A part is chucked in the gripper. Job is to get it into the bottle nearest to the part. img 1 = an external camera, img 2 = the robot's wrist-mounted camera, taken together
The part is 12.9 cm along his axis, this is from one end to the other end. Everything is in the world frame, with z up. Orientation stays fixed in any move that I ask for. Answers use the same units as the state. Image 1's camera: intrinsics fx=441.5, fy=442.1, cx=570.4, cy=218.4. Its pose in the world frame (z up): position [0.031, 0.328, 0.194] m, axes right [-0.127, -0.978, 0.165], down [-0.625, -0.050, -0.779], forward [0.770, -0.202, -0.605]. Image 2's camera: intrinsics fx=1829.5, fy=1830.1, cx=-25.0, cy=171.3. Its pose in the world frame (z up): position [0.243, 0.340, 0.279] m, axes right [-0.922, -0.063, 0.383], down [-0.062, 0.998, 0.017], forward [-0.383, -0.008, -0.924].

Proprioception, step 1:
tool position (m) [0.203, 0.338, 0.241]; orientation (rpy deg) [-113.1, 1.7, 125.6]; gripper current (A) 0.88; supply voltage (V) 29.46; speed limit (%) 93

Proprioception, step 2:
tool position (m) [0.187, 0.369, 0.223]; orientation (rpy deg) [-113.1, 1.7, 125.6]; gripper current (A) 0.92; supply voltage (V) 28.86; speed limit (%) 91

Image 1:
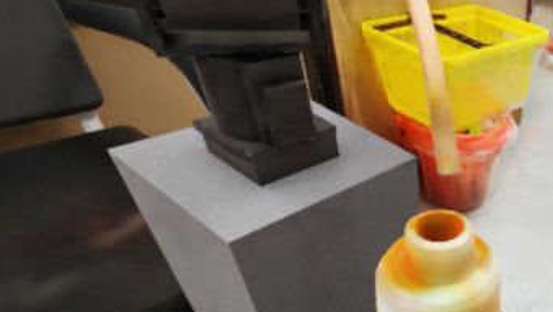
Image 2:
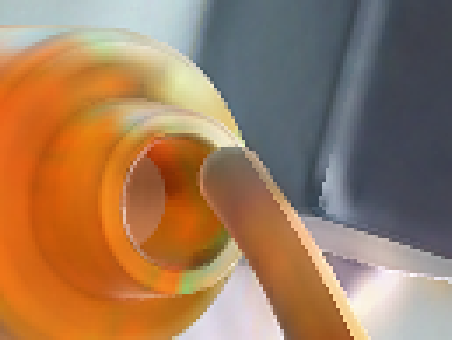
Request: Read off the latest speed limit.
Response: 91%
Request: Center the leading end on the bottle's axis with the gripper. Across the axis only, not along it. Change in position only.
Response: [-0.004, 0.003, 0.000]
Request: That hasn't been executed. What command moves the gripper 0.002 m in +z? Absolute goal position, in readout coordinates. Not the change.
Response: [0.187, 0.369, 0.225]
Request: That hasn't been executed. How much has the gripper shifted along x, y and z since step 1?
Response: [-0.016, 0.031, -0.018]
